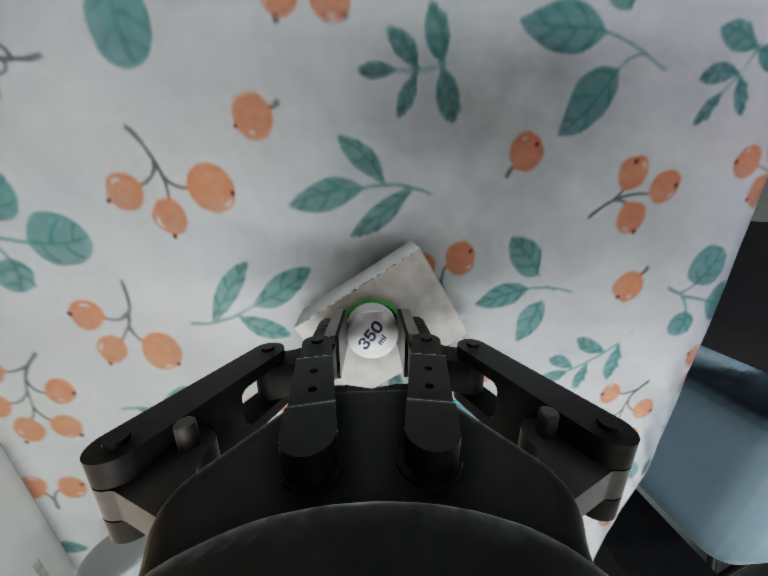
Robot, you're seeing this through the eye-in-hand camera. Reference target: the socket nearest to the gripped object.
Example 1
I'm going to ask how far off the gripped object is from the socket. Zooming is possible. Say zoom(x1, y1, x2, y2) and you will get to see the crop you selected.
zoom(320, 260, 420, 360)
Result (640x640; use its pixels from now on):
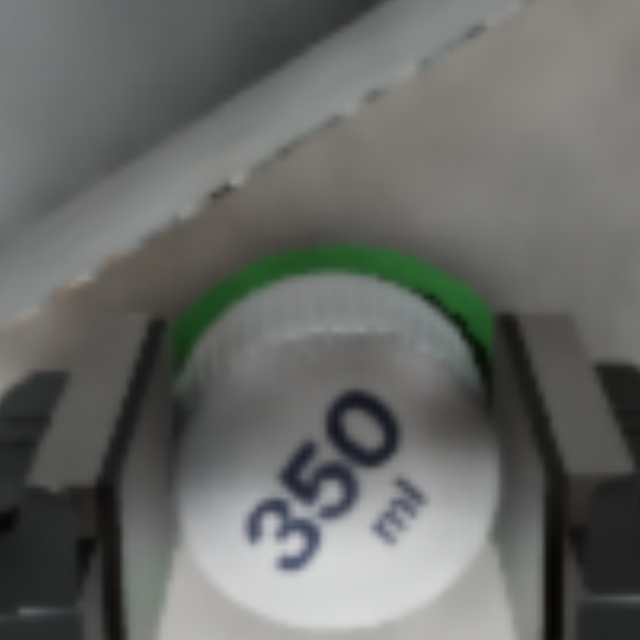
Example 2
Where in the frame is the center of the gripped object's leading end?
[330, 418]
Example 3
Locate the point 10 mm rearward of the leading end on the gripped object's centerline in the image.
[335, 463]
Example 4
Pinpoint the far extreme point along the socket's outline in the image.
[351, 577]
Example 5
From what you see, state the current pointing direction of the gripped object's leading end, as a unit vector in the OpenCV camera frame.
[-0.09, -0.27, 0.96]
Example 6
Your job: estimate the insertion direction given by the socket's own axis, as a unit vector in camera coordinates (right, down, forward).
[-0.08, -0.31, 0.95]
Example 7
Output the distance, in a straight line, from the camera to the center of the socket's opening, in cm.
16.9 cm
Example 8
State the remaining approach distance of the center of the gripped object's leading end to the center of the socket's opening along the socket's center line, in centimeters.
0.2 cm
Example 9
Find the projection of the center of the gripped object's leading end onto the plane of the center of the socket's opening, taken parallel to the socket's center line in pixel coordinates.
[329, 408]
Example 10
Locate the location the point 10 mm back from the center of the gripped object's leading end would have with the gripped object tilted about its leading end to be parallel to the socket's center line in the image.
[334, 467]
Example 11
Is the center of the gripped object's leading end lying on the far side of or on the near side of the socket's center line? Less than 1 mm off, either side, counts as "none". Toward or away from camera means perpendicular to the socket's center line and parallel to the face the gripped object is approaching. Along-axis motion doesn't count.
near side
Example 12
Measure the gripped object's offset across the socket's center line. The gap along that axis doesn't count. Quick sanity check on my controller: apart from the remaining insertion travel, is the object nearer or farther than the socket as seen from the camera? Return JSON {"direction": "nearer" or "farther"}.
{"direction": "nearer"}
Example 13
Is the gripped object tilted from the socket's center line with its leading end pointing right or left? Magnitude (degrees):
left, 0.9°
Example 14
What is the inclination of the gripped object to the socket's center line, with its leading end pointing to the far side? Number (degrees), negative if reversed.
1.9
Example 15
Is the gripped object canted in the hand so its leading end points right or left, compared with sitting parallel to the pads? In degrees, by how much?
left, 3.1°
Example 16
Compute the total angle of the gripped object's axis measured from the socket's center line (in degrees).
2.1°
